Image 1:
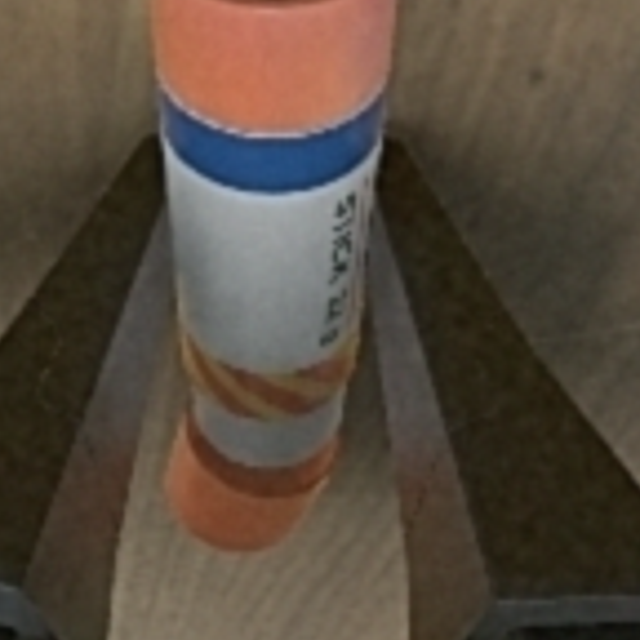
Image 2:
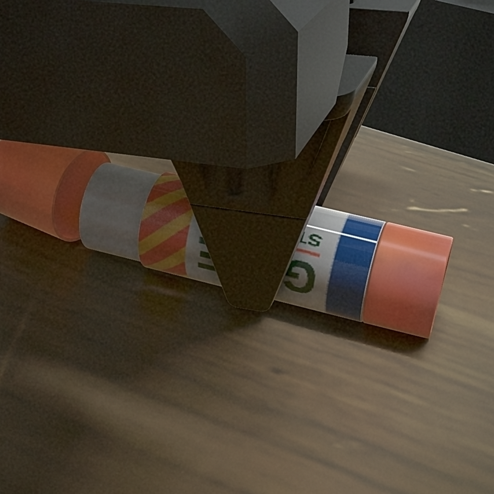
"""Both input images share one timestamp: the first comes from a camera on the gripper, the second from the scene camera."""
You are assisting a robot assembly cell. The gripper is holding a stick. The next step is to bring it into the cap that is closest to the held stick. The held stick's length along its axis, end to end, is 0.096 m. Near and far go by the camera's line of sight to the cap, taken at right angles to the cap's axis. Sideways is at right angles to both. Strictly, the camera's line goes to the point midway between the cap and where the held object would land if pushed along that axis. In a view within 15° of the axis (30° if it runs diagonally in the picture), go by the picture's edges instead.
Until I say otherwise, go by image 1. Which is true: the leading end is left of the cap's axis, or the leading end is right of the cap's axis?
left
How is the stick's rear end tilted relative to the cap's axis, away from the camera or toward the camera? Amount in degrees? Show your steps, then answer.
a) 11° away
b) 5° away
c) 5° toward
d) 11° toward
Leading end at [268, 403]
50 mm back along its center line: [271, 211]
If it were straight, that would be at [348, 213]
The difference has a component of 22.1 px toward the camera
At about 5.58 px/mm, that's 22.1 / 5.58 = 4.0 mm
Its rear end leans asin(4.0 / 50) = 5° that way, so its leading end points away from the camera
=> c
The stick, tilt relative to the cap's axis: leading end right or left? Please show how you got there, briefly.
Leading end at [268, 403]
50 mm back along its center line: [271, 211]
If it were straight, that would be at [348, 213]
The difference has a component of 71.7 px left
At about 7.54 px/mm, that's 71.7 / 7.54 = 9.5 mm
Its rear end leans asin(9.5 / 50) = 11° that way, so its leading end points right
=> right
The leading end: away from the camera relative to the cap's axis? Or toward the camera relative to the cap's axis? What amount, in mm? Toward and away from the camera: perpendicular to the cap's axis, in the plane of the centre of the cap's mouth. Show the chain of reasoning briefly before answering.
Image 1: leading end at [268, 403], cap at [264, 426]
Image 2: leading end at [98, 205], cap at [83, 195]
Let g be the gap along the axis, d the offset away from image 1's camera, and s the offset to the right in image 1
s ≈ -0.9 mm
In image 1 it looks 3.8 mm out along the axis: 0.53 g + 0.85 d = 3.8
In image 2 it looks 4.8 mm out along the axis: 0.84 g + 0.14 d - 0.53 s = 4.8
Solving: g = 4.9 mm, d = 1.4 mm
=> away, 1.4 mm
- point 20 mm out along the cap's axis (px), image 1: [291, 363]
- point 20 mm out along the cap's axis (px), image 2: [142, 218]
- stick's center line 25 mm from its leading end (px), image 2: [182, 225]
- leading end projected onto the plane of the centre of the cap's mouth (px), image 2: [84, 200]
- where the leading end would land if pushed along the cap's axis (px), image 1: [262, 417]
